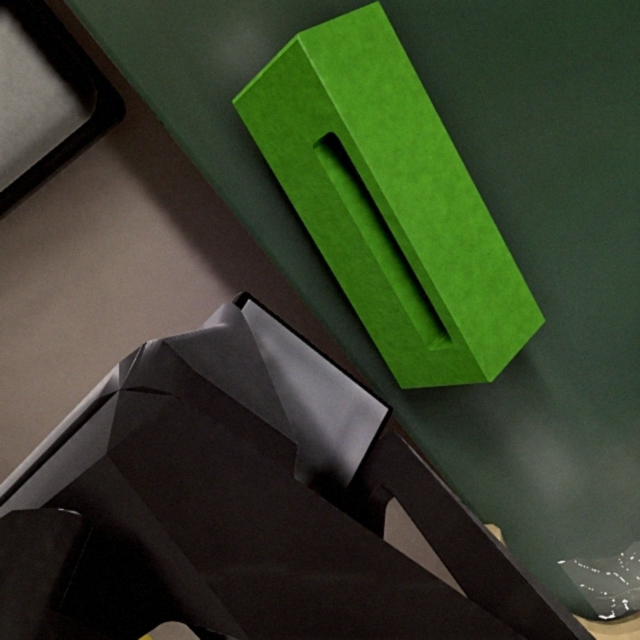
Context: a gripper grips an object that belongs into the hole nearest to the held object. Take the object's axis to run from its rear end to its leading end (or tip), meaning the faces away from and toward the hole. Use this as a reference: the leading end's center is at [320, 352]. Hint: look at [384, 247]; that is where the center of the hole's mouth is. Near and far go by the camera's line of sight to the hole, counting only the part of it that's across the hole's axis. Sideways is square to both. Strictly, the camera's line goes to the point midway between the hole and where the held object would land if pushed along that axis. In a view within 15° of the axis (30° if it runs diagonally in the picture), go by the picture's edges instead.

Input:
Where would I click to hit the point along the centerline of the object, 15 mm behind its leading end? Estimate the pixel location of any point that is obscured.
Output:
[289, 403]
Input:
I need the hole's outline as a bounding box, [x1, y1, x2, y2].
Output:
[310, 128, 456, 351]
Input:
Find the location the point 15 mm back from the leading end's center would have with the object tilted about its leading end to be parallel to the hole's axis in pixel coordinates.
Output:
[278, 387]
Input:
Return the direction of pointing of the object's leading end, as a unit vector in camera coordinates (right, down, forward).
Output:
[0.49, -0.80, 0.36]
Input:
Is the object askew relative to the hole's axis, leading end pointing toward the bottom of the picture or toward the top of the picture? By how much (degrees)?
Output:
Up, 19°
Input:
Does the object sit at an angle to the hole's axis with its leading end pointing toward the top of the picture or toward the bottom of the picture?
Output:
Up
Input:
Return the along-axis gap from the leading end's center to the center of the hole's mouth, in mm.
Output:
11.8 mm
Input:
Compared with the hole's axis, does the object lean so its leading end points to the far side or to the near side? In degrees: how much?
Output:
Near side, 10°
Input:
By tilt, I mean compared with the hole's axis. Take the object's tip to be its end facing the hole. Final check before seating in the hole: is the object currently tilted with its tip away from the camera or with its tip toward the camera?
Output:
It is tilted with its tip 10° toward the camera.
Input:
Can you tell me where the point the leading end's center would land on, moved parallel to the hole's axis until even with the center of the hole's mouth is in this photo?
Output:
[349, 327]
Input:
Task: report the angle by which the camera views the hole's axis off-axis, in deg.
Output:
49°
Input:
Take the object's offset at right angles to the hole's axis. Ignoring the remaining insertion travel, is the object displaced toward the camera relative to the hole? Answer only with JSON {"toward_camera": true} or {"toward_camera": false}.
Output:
{"toward_camera": false}
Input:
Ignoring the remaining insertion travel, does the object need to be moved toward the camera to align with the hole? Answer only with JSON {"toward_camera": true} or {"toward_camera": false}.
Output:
{"toward_camera": true}
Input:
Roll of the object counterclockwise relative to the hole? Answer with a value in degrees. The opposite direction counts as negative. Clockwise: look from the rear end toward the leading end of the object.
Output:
1
